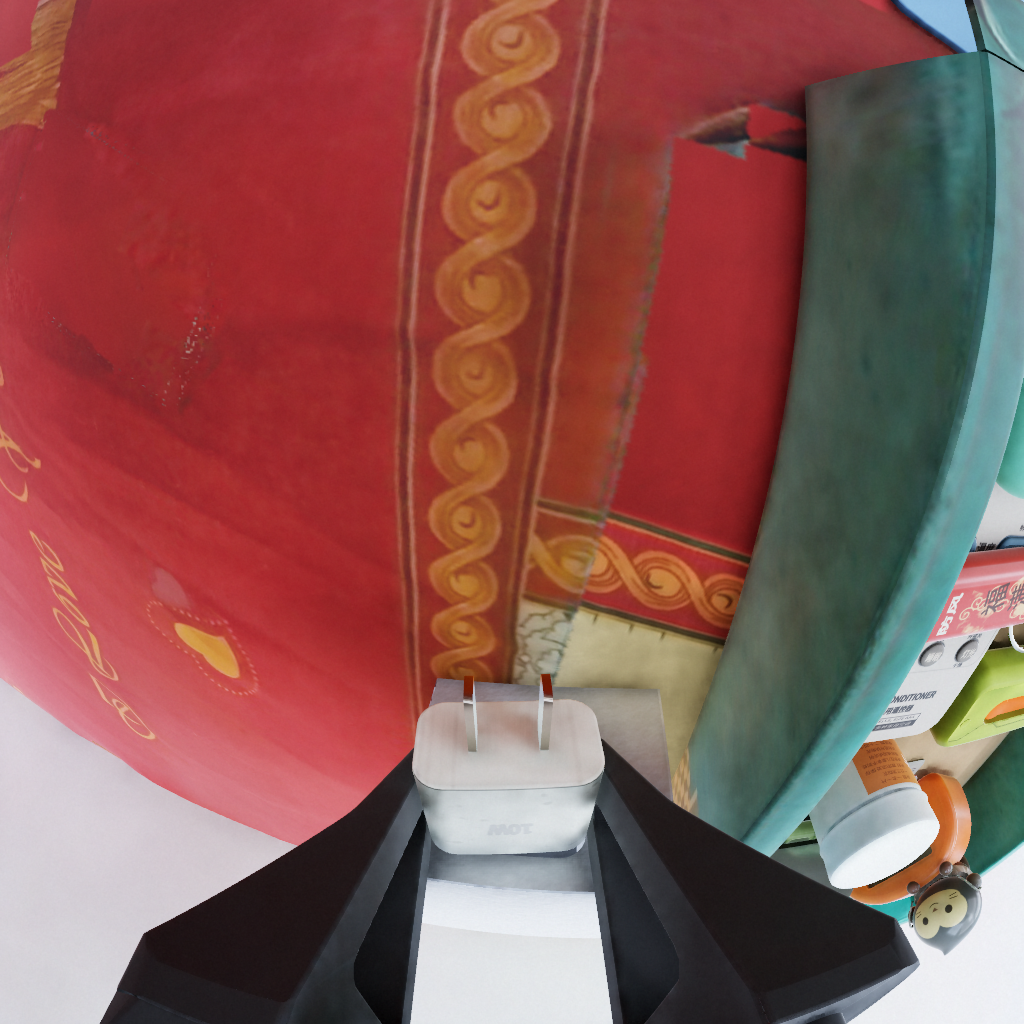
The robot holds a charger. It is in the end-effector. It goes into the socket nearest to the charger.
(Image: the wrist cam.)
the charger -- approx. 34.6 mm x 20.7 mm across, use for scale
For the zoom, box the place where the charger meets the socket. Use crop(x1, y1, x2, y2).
crop(360, 620, 700, 960)
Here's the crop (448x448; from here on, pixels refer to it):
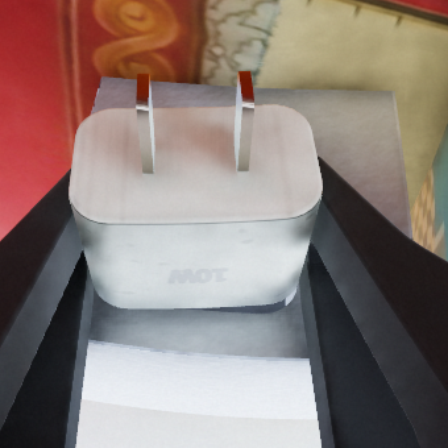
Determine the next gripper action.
Roll the charger 8.1° clockwise, as seen from its back end. Shift the charger 1.5 mm away from the camera. Then guide it straight in.
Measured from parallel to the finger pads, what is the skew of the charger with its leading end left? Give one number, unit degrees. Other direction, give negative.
-0.6
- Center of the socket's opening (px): (196, 255)
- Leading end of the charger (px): (195, 258)
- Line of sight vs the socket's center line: 26.2°
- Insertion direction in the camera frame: [0.02, 0.87, 0.49]
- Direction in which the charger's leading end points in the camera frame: [0.00, 0.88, 0.47]
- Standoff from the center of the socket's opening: 2.0 mm
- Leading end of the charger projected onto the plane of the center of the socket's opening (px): (195, 263)
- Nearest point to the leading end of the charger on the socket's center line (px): (196, 250)
